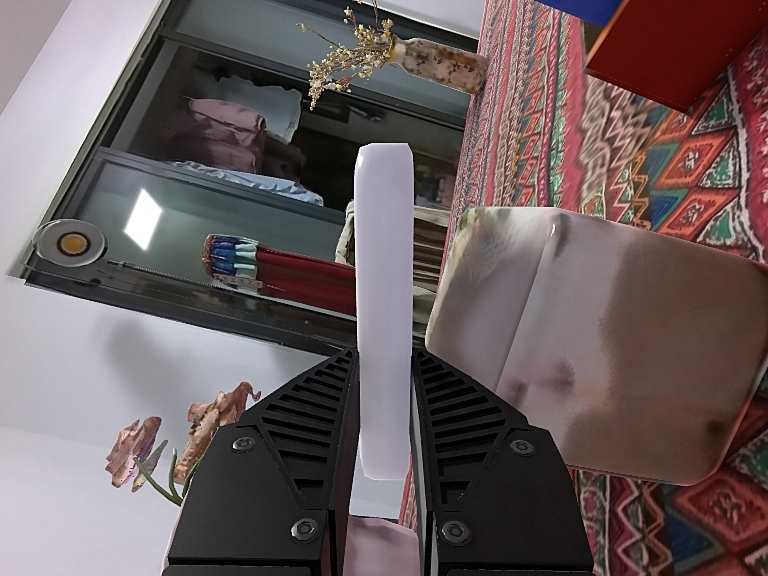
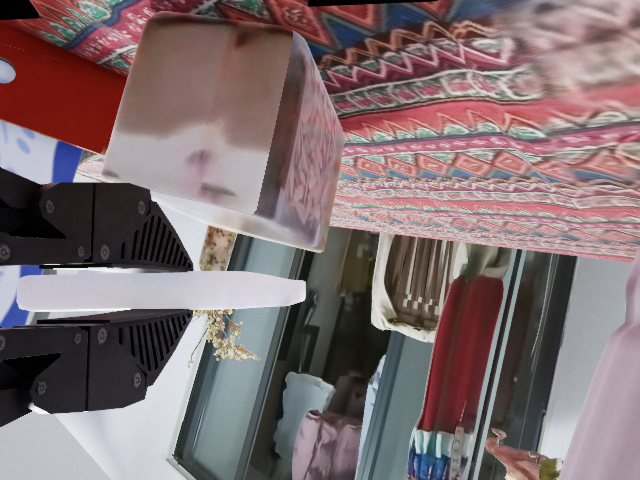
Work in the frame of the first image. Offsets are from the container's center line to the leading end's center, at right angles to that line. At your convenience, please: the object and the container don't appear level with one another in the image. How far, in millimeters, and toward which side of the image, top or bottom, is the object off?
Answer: Toward the top, 11 mm
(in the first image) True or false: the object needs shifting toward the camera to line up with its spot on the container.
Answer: False
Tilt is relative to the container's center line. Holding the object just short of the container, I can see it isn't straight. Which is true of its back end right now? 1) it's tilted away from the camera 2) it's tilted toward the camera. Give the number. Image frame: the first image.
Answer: 1
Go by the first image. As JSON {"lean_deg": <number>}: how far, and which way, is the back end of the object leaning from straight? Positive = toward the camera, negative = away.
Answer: {"lean_deg": -5.3}
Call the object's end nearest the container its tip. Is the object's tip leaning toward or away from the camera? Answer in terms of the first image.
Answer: It's leaning toward the camera.
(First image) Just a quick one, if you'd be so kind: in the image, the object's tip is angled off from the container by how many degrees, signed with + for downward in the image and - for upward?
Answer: -15.2°
